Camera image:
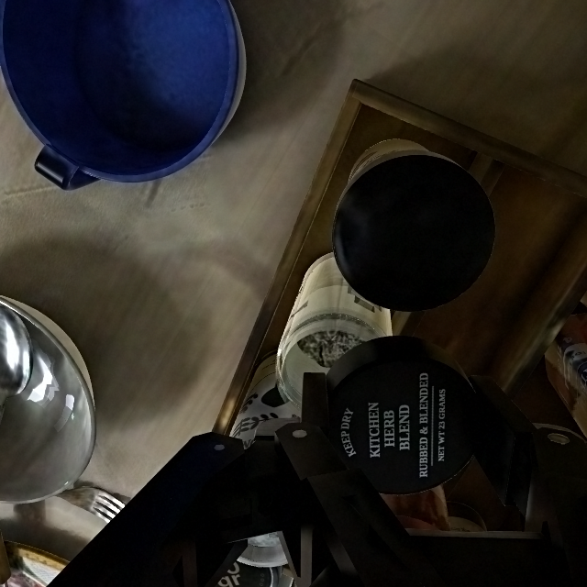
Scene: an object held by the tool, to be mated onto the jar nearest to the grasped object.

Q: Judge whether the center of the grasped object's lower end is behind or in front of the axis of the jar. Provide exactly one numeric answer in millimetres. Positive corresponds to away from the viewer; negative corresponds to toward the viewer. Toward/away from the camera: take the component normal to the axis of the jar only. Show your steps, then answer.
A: Leading end at (393, 404), jar at (332, 379)
Gap along the axis ≈ 24.2 mm
Pushed straight on, it lands at (390, 368)
Its miss has a component of 13.1 px toward the viewer
Scale that way ≈ 2.37 px/mm
Offset = 13.1 / 2.37 = 5.5 mm
Answer: -5.5
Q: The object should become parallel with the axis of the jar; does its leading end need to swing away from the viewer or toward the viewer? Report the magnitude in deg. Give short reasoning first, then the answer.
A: Leading end at (393, 404)
10 mm back along its center line: (398, 422)
If it were straight, that would be at (394, 422)
The difference has a component of 0.9 px toward the viewer
At about 2.79 px/mm, that's 0.9 / 2.79 = 0.3 mm
Its back end leans asin(0.3 / 10) = 2° that way, so its leading end points away from the viewer
Answer: 2 degrees toward
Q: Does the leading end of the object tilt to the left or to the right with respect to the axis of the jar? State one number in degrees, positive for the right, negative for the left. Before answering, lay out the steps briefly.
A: Leading end at (393, 404)
10 mm back along its center line: (398, 422)
If it were straight, that would be at (394, 422)
The difference has a component of 3.9 px to the right
At about 3.34 px/mm, that's 3.9 / 3.34 = 1.2 mm
Its back end leans asin(1.2 / 10) = 7° that way, so its leading end points to the left
Answer: -7
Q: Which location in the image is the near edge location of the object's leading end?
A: (396, 334)
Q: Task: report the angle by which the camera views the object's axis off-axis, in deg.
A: 32
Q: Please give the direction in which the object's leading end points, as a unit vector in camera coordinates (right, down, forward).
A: [0.02, -0.32, 0.95]
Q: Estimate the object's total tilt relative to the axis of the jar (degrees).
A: 7
